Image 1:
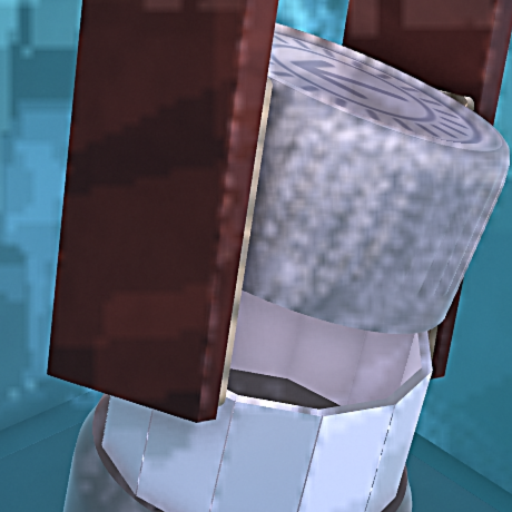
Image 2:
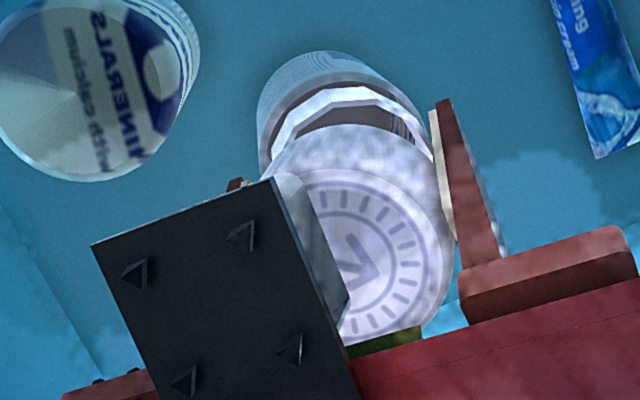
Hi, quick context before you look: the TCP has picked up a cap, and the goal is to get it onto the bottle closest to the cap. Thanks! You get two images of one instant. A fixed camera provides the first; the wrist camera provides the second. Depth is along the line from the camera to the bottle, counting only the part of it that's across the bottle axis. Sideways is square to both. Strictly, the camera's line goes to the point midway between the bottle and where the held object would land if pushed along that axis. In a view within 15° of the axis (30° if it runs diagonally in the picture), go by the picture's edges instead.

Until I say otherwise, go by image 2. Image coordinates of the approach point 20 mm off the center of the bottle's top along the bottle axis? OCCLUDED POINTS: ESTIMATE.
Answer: (370, 207)

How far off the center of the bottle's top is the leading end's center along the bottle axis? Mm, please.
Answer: 6.9 mm

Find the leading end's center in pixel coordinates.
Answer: (353, 220)

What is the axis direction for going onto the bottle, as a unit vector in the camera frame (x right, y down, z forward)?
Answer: [-0.09, -0.28, 0.95]

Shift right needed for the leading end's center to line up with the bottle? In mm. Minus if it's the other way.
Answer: +4.8

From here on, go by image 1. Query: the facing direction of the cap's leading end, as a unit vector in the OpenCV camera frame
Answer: [-0.37, 0.89, 0.28]

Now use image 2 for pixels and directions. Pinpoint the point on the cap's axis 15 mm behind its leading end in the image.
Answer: (344, 247)

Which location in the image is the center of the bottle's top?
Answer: (357, 182)

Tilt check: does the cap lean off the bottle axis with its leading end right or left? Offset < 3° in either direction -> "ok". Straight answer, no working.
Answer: Right

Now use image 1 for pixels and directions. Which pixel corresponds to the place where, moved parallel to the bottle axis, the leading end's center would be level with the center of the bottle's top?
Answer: (269, 290)

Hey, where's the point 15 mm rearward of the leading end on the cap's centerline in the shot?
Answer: (323, 142)

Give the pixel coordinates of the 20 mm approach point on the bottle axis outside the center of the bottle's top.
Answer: (312, 185)

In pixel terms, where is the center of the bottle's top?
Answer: (280, 321)

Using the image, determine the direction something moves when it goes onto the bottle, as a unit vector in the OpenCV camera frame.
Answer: [-0.19, 0.86, 0.47]

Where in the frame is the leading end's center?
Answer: (279, 246)

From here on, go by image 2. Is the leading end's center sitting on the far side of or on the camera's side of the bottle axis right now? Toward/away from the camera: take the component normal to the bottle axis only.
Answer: Far side

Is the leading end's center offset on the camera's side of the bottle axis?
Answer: No

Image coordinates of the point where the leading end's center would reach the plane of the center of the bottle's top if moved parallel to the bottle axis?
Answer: (349, 211)

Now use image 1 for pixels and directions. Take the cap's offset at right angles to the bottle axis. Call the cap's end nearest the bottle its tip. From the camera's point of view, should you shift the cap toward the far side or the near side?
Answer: The near side

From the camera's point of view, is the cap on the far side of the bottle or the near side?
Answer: The far side
